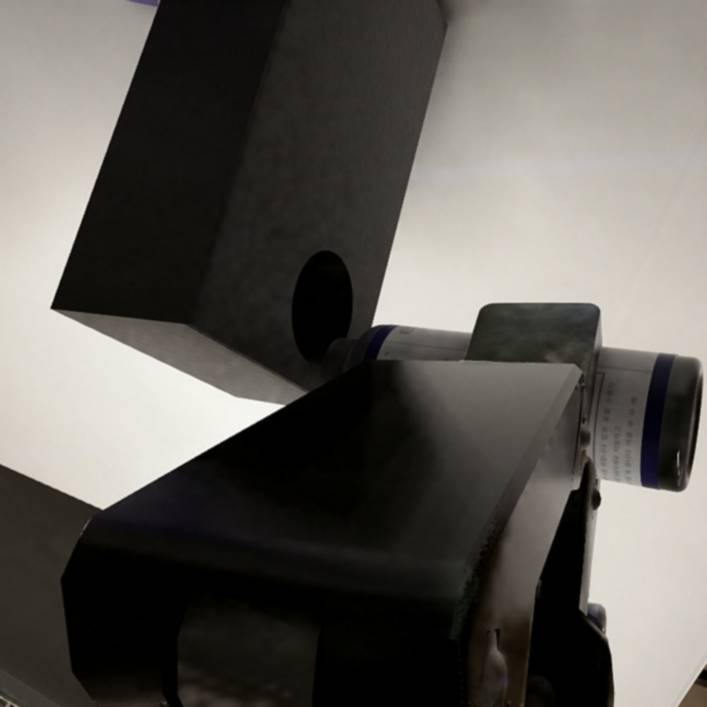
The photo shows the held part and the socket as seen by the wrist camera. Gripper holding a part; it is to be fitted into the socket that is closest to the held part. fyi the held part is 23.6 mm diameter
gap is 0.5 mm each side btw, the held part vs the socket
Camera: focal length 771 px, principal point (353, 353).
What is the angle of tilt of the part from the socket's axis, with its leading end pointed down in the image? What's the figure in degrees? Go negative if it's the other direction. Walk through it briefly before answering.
Leading end at (338, 374)
50 mm back along its center line: (576, 408)
If it were straight, that would be at (575, 407)
The difference has a component of 1.4 px down in the image
At about 5.49 px/mm, that's 1.4 / 5.49 = 0.3 mm
Its tail end leans asin(0.3 / 50) = 0° that way
Answer: 0
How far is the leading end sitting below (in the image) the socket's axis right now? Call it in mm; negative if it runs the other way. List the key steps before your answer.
Leading end at (338, 374), socket at (324, 308)
Gap along the axis ≈ 4.8 mm
Pushed straight in, it lands at (319, 372)
Its miss has a component of 63.9 px down in the image
Scale that way ≈ 4.64 px/mm
Offset = 63.9 / 4.64 = 13.8 mm
Answer: 13.8
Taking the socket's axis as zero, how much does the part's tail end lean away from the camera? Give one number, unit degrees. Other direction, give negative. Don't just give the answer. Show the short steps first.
If it were straight, the part would be seen about 60° from end-on
It's seen about 61° from end-on
Its tail end leans 61 - 60 = 1° away from the camera, so its leading end points toward the camera
Answer: 1
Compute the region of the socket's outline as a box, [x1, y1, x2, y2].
[291, 250, 352, 365]
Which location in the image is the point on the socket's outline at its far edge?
(352, 313)
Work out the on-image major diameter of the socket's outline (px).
115
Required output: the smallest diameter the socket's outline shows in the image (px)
60
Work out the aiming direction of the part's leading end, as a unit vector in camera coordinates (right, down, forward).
[-0.88, -0.11, 0.47]
